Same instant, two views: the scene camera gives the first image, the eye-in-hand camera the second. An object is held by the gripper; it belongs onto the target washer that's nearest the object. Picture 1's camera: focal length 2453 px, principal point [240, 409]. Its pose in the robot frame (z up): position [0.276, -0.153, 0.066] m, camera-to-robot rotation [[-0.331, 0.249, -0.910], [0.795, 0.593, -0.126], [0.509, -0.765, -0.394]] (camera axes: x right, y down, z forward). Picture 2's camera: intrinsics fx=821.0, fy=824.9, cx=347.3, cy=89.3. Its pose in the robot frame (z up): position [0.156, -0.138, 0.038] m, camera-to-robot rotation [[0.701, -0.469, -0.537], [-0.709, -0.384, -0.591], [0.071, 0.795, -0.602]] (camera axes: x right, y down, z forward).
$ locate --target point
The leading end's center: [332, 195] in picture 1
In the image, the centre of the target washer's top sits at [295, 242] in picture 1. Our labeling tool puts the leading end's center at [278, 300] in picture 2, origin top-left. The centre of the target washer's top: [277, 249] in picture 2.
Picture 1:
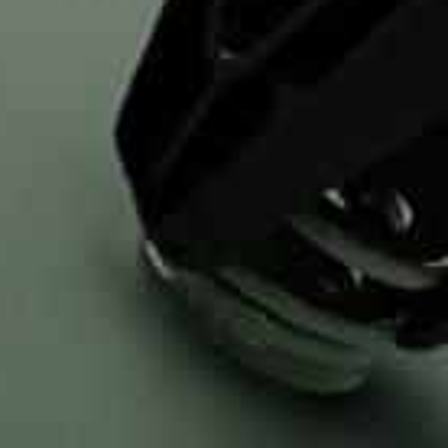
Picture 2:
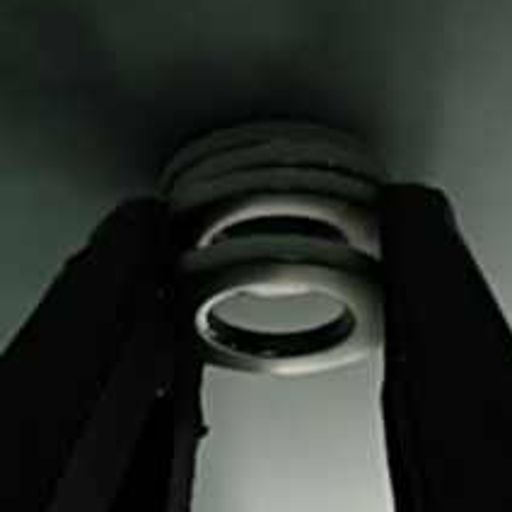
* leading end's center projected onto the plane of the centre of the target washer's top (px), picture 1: [298, 247]
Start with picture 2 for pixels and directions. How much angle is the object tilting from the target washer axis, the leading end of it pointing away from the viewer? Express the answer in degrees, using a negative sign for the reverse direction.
4.9
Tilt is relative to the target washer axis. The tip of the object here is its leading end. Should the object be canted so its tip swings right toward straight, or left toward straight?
Left
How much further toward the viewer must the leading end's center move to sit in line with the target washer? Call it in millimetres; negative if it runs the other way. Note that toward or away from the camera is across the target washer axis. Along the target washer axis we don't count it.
-0.6
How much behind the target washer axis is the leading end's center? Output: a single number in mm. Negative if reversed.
-0.6
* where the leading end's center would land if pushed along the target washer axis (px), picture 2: [276, 246]
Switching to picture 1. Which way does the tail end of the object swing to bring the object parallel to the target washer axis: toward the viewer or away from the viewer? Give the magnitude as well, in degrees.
away, 2.9°
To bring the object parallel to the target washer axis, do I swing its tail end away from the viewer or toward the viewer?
away
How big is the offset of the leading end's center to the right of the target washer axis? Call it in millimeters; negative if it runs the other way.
0.4
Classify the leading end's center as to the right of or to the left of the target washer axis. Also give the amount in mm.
right, 0.4 mm
